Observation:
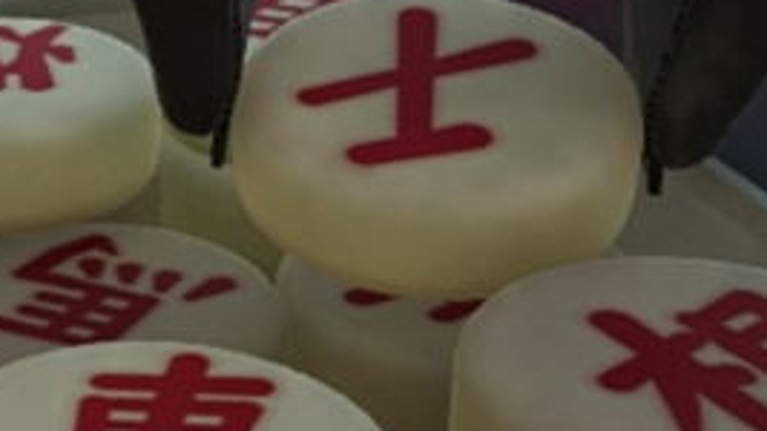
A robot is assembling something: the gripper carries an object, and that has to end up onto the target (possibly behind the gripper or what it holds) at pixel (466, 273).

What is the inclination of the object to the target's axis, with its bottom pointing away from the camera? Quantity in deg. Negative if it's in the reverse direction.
12

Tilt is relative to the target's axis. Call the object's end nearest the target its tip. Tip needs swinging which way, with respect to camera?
Toward the camera.

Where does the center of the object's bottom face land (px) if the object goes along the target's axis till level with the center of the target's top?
[420, 271]

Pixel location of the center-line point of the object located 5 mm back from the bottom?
[431, 131]

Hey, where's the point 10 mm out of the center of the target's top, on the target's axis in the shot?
[477, 144]

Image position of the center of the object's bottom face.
[426, 189]

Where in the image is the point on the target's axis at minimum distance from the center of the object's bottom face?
[473, 191]

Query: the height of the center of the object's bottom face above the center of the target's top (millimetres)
6 mm

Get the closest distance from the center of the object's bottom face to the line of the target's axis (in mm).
3 mm
